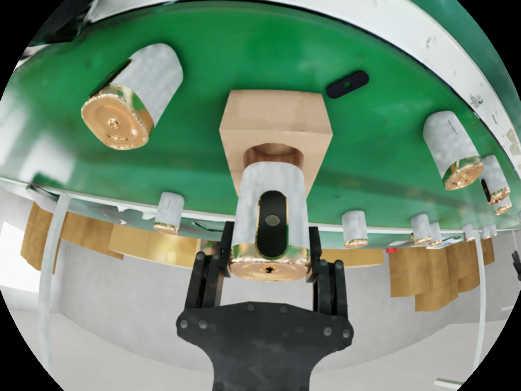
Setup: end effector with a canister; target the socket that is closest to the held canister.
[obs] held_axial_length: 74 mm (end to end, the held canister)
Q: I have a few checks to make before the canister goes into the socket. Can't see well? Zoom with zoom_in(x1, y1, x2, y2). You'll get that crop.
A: zoom_in(180, 130, 410, 360)
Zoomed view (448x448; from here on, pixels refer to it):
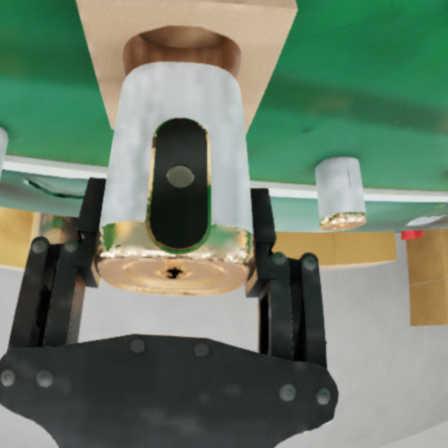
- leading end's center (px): (180, 103)
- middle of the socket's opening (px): (181, 68)
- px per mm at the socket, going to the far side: 1.3
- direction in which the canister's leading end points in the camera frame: [0.06, -0.79, 0.61]
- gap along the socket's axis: 18.0 mm
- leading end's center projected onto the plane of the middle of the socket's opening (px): (181, 68)

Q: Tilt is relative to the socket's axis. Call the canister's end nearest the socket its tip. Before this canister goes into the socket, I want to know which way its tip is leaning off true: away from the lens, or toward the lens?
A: Away from the lens

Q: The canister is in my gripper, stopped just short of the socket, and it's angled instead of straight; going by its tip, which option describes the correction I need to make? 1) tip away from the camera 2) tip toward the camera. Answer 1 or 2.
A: 2

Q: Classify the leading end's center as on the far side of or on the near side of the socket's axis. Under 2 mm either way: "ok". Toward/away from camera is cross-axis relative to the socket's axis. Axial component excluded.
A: ok
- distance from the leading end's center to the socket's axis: 0.3 mm
